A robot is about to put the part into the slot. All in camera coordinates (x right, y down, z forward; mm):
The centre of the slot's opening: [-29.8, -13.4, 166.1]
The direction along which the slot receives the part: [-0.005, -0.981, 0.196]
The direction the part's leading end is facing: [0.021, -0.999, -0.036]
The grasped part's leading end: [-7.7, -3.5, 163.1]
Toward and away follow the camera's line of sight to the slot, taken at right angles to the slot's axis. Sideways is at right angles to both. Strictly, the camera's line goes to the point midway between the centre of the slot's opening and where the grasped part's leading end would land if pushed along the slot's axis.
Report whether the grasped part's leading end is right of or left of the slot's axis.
right
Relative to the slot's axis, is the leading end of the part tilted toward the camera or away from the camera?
toward
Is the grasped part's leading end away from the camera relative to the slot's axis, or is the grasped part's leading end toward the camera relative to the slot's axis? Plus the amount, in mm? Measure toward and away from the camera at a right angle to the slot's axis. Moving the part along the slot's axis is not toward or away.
4 mm toward
